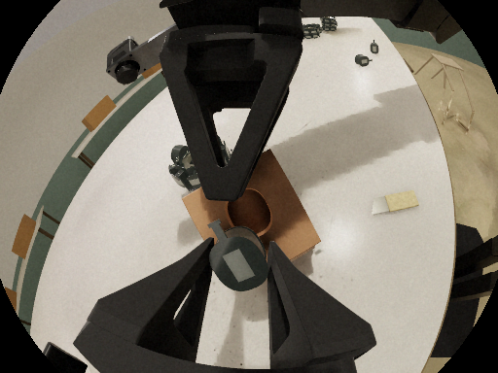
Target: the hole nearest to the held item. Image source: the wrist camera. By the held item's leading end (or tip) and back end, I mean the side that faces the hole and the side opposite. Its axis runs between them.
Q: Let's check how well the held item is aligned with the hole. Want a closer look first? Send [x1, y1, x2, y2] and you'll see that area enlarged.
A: [160, 130, 360, 330]
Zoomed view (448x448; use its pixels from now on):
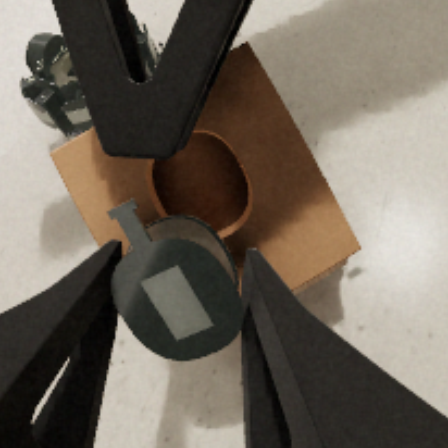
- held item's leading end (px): (183, 270)
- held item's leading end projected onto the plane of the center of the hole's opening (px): (185, 261)
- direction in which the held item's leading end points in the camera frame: [0.03, -0.06, 1.00]
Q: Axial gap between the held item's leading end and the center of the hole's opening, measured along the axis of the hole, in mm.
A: Hard to tell when looking along the axis: probably 6 to 20 mm. A side view would help.
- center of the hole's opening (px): (199, 187)
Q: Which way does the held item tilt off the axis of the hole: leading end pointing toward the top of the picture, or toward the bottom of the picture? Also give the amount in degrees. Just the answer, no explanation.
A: up, 7.1°
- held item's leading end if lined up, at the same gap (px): (198, 190)
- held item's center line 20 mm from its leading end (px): (177, 303)
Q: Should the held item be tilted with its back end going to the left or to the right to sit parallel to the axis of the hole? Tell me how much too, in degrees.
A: right, 0.3°
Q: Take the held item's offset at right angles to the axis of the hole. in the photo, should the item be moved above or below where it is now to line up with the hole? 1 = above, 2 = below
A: 1
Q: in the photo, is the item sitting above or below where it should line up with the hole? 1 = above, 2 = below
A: 2
